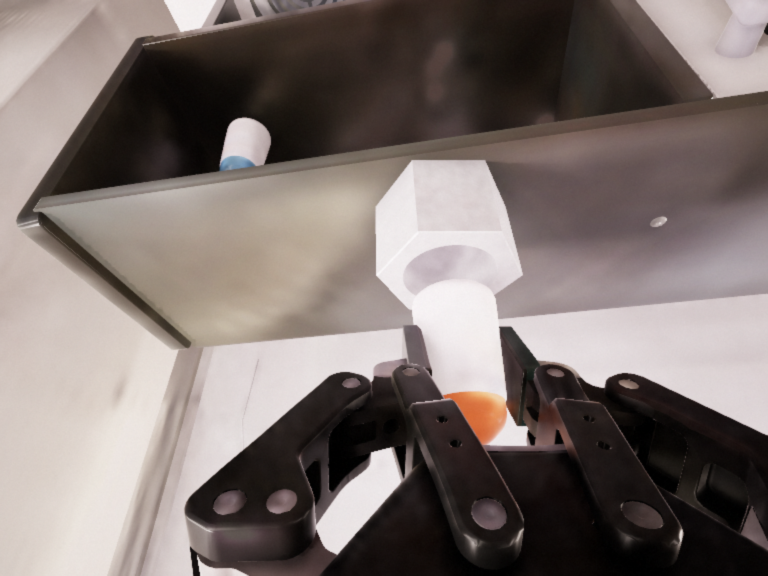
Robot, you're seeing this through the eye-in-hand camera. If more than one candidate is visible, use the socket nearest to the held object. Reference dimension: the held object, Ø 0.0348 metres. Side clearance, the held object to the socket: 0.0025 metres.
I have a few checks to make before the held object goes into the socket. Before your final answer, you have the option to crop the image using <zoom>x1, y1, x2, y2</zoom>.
<zoom>320, 200, 600, 480</zoom>
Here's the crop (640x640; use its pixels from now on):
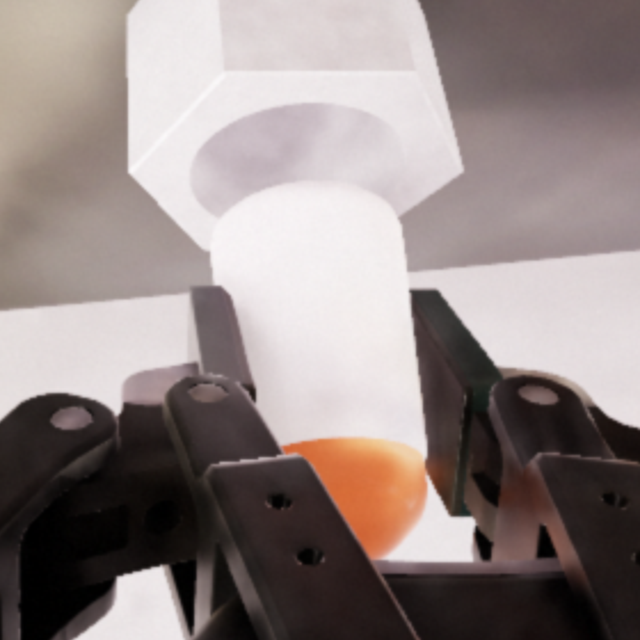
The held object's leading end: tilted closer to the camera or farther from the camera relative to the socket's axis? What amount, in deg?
1° closer
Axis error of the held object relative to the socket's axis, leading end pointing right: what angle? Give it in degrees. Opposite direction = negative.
0
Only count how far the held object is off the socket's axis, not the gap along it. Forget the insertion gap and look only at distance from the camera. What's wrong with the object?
Too far from the camera.
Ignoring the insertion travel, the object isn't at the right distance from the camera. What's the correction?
Bring it closer to the camera.
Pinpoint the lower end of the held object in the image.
[302, 227]
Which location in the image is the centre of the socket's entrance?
[296, 173]
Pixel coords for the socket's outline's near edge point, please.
[287, 104]
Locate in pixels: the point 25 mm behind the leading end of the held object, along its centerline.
[318, 350]
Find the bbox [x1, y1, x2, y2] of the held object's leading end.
[213, 175, 393, 271]
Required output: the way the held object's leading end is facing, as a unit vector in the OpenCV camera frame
[-0.01, -0.83, 0.56]
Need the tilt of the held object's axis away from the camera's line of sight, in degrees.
58
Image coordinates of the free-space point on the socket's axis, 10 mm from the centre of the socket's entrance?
[302, 218]
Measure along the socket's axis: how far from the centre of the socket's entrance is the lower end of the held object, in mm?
7 mm
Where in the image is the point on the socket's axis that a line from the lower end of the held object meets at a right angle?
[301, 206]
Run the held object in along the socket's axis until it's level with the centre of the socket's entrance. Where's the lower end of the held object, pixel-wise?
[298, 195]
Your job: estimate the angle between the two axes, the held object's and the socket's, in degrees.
1
